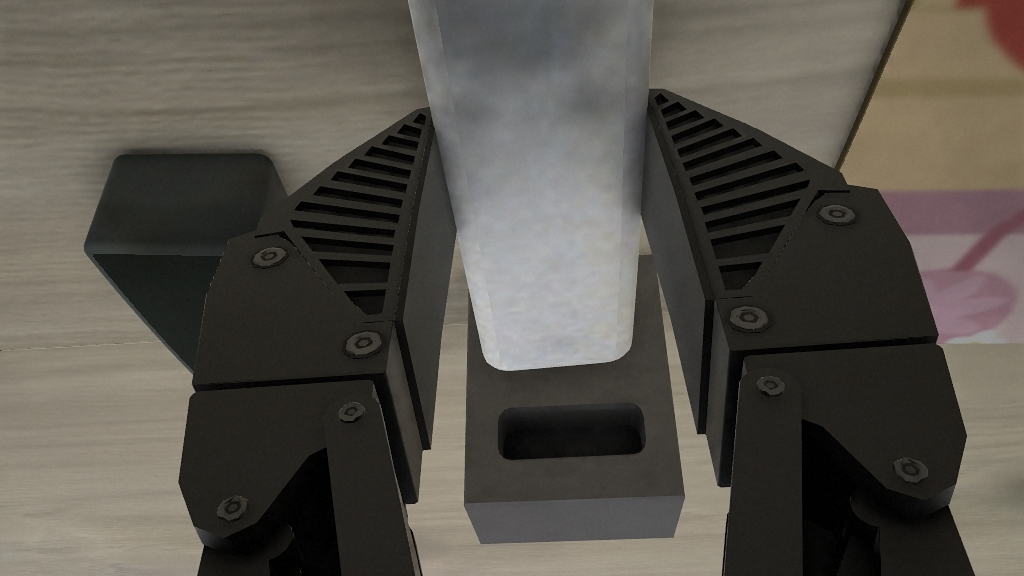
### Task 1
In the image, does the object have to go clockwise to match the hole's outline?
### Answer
Yes.

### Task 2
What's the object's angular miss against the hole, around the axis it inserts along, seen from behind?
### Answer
2 degrees counterclockwise

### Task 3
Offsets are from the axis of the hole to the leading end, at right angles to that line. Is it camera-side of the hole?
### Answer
No.

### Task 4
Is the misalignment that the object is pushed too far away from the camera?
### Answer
Yes

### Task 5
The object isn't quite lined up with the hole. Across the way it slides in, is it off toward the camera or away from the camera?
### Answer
away

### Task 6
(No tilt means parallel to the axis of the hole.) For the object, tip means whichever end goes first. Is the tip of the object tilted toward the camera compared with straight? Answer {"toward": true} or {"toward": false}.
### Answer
{"toward": true}

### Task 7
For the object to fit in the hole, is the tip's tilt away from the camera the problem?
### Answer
No

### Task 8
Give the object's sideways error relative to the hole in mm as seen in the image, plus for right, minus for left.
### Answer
-2 mm

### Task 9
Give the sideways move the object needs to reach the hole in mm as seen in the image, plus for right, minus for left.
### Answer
+2 mm

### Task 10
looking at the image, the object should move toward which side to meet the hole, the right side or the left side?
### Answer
the right side
